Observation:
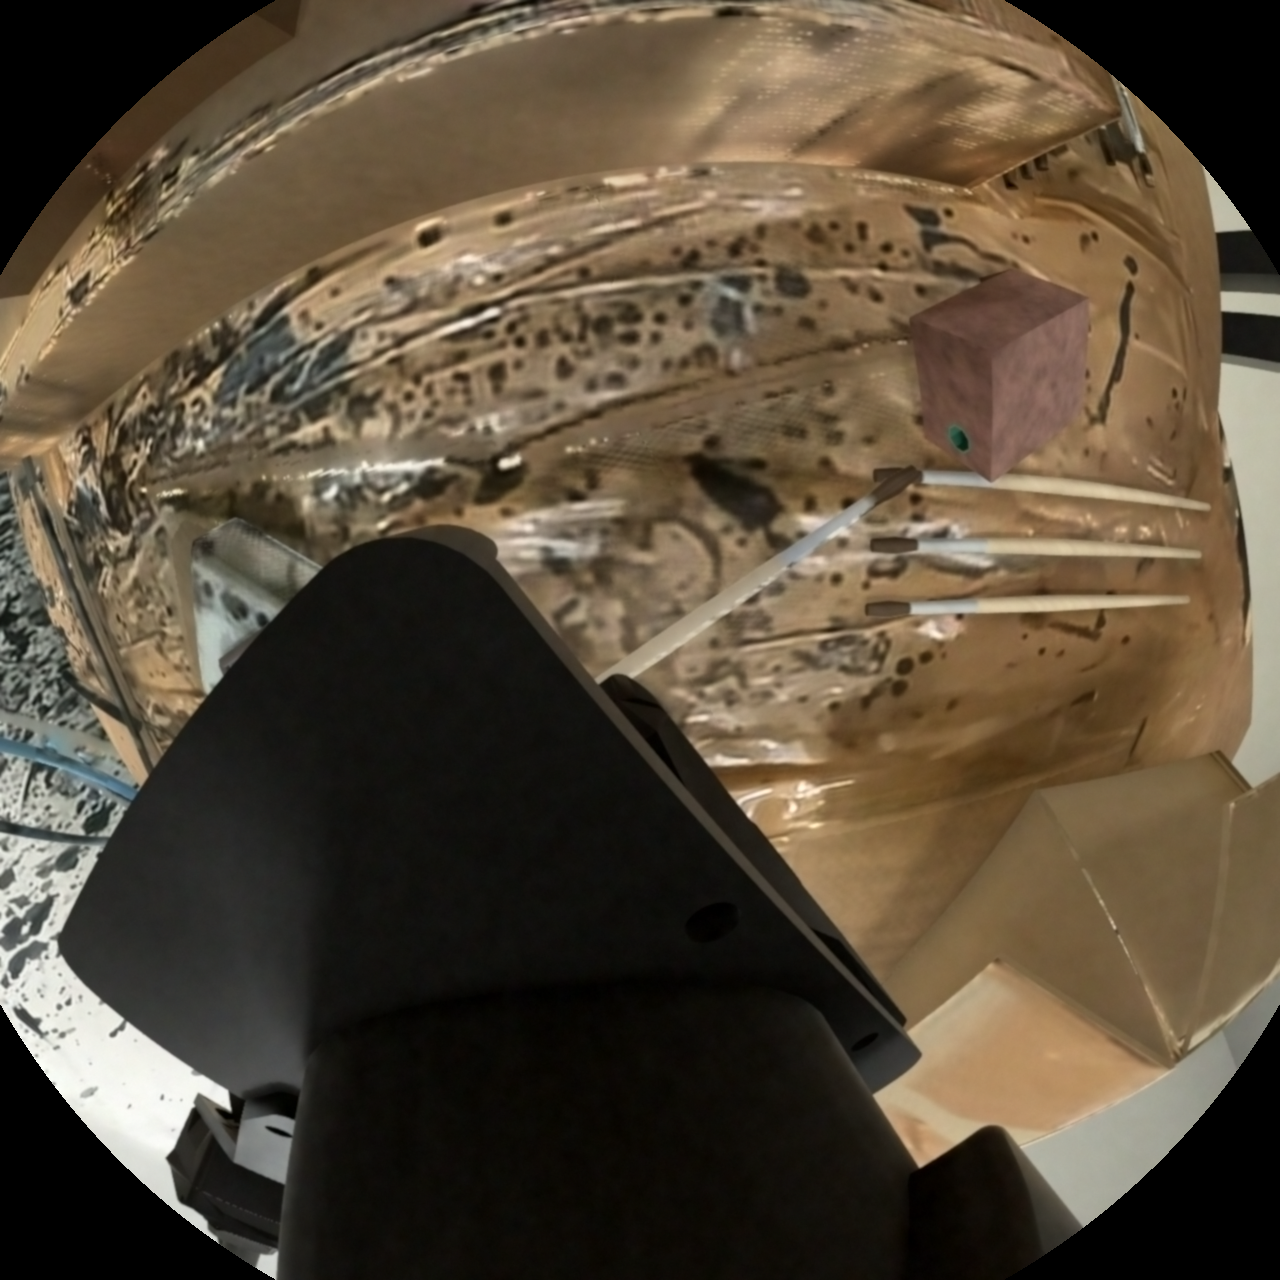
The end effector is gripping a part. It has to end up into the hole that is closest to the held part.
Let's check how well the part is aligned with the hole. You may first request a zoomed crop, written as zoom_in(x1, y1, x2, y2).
zoom_in(810, 350, 1010, 550)
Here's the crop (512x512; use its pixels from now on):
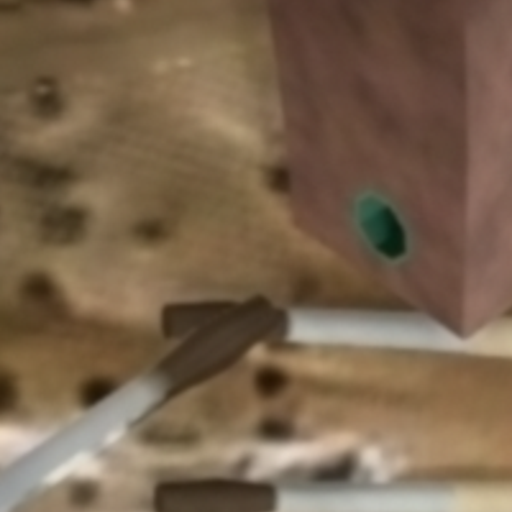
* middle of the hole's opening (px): [382, 228]
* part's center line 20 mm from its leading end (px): [125, 408]
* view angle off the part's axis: 61 degrees
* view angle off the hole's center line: 55 degrees
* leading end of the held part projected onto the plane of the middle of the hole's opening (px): [346, 256]

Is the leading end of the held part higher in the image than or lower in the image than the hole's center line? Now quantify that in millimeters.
0.3 mm lower

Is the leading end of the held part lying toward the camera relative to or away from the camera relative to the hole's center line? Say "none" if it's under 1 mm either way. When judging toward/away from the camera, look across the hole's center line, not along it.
away
